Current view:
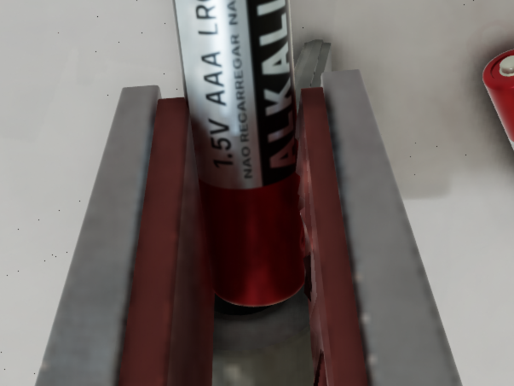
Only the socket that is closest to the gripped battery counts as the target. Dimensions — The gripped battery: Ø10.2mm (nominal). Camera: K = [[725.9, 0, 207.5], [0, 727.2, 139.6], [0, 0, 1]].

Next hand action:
Swing the gripped battery's rear end 10 degrees to the near side, pivoting on its leading end. Shift the gripped battery 2 mm left and 5 mm to the far side. Then slide it straight in.
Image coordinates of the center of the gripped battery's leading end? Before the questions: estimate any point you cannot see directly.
[258, 286]
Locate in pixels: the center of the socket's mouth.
[240, 277]
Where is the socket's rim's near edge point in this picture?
[244, 315]
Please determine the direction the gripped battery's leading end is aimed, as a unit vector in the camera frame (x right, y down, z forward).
[0.11, 0.90, 0.42]
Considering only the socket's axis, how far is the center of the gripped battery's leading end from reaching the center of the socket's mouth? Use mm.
3 mm
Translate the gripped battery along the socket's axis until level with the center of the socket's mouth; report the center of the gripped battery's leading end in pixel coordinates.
[260, 306]
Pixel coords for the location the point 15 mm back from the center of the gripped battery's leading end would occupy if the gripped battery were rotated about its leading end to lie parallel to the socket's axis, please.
[246, 174]
